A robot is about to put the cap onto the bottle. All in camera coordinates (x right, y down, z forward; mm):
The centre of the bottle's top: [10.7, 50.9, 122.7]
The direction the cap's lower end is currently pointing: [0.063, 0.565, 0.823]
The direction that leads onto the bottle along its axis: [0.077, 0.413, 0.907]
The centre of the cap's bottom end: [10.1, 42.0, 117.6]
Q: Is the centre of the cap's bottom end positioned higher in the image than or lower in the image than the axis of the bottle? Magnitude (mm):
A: 6.0 mm higher
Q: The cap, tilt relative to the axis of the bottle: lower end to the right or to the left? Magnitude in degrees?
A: 0.7 degrees left
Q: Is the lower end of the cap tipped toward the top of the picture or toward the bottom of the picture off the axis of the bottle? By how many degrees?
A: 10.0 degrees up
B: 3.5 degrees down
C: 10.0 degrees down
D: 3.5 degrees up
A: C
